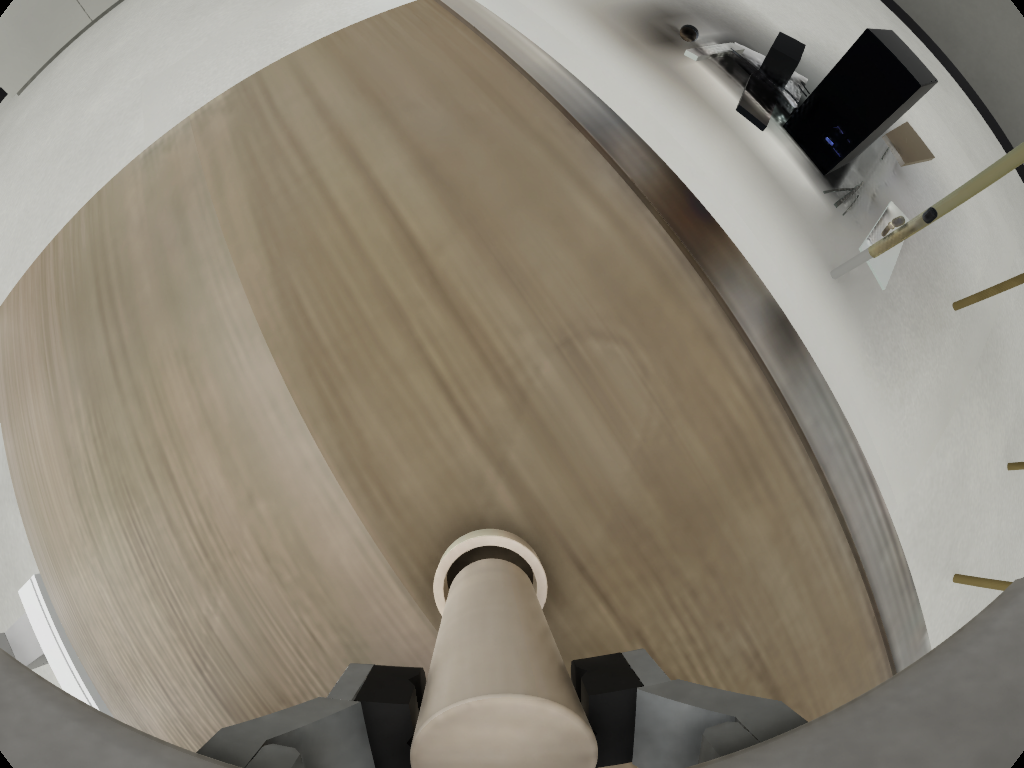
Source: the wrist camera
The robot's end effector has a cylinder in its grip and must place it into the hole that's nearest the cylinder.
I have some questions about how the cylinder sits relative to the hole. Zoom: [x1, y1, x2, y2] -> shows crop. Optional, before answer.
[320, 448, 640, 768]
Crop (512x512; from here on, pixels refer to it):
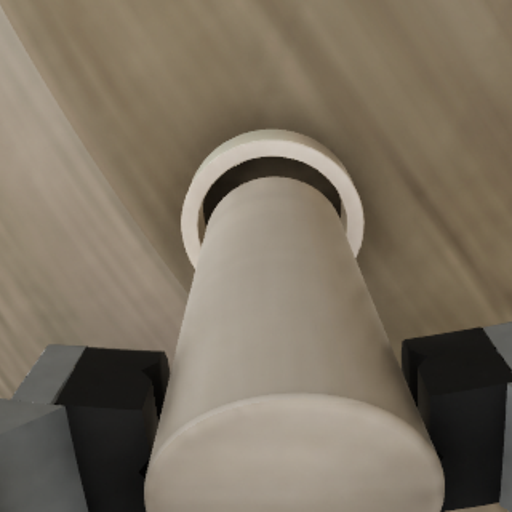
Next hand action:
Move the cylinder 2 mm towards the camera. Then slide it straight in.
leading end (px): (274, 240)
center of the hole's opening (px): (272, 227)
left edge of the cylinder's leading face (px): (204, 241)
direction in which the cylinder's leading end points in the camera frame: [-0.06, 0.15, 0.99]
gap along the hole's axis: 4 mm
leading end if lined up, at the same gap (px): (272, 233)
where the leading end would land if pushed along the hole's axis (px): (274, 234)
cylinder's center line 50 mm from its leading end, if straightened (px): (278, 344)
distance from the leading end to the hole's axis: 2 mm
